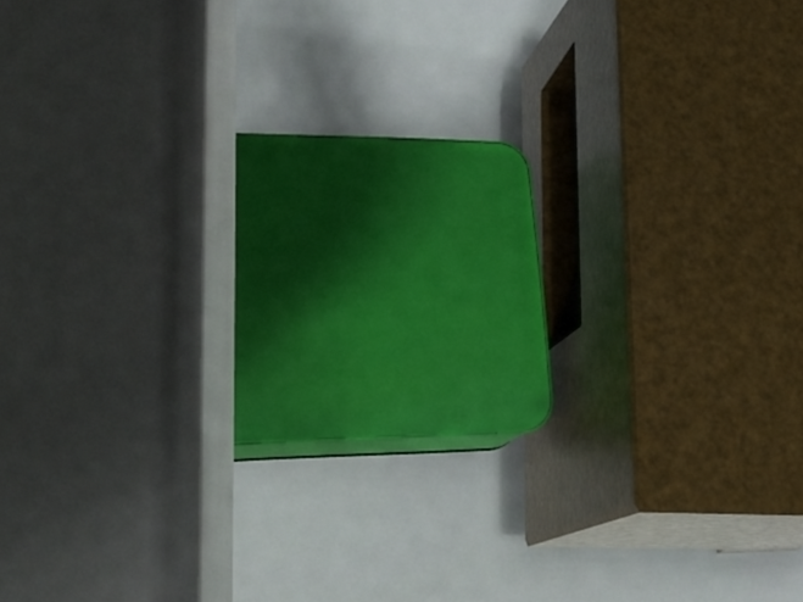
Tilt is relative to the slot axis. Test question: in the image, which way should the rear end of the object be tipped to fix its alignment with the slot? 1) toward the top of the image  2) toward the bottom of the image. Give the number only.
1
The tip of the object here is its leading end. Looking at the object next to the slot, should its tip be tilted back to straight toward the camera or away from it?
Its tip should be tilted back toward the camera.
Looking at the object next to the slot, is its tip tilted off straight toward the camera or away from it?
Its tip is tilted off away from the camera.
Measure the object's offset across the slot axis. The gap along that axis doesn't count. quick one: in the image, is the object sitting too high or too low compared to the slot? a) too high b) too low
b
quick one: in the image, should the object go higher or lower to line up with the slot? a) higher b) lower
a
